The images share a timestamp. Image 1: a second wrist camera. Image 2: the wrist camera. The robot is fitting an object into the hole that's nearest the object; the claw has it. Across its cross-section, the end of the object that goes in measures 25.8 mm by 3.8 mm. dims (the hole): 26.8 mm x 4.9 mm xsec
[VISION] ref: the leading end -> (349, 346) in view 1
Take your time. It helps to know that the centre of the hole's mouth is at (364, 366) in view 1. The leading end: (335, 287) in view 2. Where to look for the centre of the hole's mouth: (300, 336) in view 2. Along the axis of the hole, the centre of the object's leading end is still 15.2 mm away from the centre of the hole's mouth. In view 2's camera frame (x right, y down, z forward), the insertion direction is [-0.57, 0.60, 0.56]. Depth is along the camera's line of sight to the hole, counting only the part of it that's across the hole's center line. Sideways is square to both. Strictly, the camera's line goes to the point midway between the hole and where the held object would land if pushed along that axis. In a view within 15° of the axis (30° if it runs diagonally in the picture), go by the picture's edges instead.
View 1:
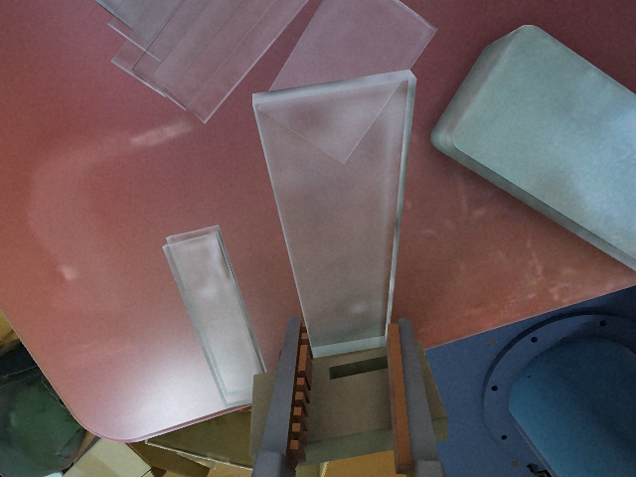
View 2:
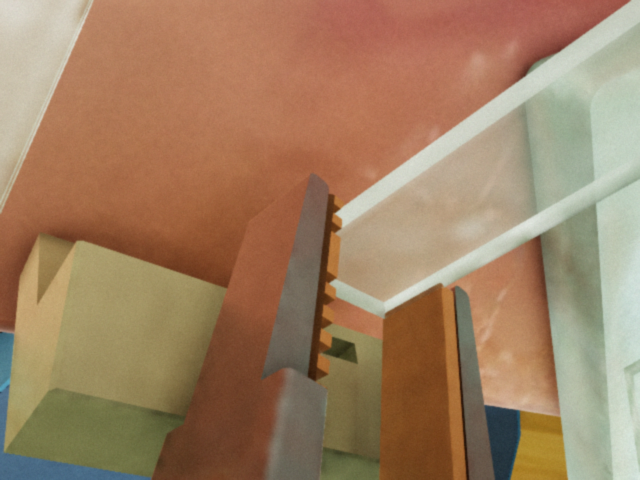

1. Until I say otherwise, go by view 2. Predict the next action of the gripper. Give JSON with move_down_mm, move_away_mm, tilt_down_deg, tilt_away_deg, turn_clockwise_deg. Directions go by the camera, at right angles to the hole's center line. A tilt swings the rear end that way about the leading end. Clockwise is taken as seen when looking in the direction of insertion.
{"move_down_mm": 2.1, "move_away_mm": 1.7, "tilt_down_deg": -9, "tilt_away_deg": -1, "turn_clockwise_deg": 1}
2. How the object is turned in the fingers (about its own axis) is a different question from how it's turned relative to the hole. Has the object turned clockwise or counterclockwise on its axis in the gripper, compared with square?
counterclockwise
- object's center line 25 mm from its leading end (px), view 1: (346, 307)
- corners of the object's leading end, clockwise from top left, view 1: (312, 347), (385, 335), (387, 345), (313, 357)
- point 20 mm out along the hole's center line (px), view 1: (355, 337)
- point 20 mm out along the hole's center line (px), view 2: (364, 276)
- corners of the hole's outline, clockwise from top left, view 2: (239, 306), (354, 343), (358, 364), (239, 328)
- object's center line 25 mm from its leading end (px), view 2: (446, 217)
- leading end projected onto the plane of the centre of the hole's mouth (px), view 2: (288, 332)
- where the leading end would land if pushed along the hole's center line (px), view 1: (357, 367)
